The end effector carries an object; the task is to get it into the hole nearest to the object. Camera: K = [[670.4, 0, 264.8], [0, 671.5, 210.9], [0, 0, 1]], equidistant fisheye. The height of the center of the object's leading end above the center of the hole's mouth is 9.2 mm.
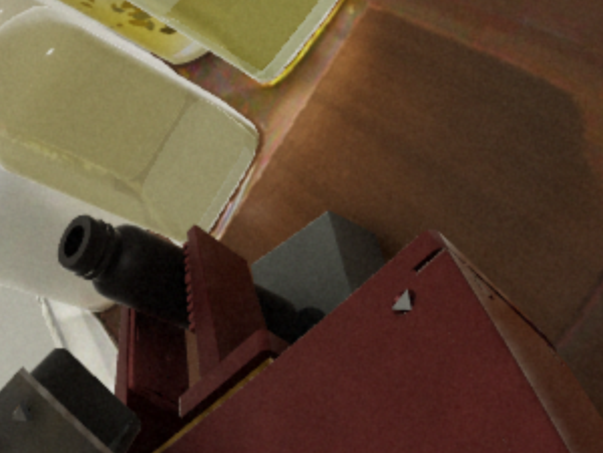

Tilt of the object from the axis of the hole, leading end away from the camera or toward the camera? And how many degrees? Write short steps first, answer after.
If it were straight, the object would be seen about 46° from end-on
It's seen about 43° from end-on
Its tail end leans 46 - 43 = 3° toward the camera, so its leading end points away from the camera
=> away, 3 degrees
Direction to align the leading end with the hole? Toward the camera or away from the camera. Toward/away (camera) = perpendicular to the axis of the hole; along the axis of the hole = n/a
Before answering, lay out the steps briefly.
Leading end at (275, 328), hole at (305, 338)
Gap along the axis ≈ 9.2 mm
Pushed straight in, it lands at (292, 333)
Its miss has a component of 14.5 px away from the camera
Scale that way ≈ 1.98 px/mm
Offset = 14.5 / 1.98 = 7.3 mm
=> toward
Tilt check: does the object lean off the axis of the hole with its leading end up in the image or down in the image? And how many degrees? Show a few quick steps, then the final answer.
Leading end at (275, 328)
50 mm back along its center line: (172, 285)
If it were straight, that would be at (165, 294)
The difference has a component of 11.2 px up in the image
At about 3.21 px/mm, that's 11.2 / 3.21 = 3.5 mm
Its tail end leans asin(3.5 / 50) = 4° that way, so its leading end points down in the image
=> down, 4 degrees
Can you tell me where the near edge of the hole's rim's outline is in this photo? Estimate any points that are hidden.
(329, 345)
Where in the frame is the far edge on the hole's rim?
(283, 332)
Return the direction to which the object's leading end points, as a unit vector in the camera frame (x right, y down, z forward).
[0.64, 0.38, 0.66]
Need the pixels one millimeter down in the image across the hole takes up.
2.8
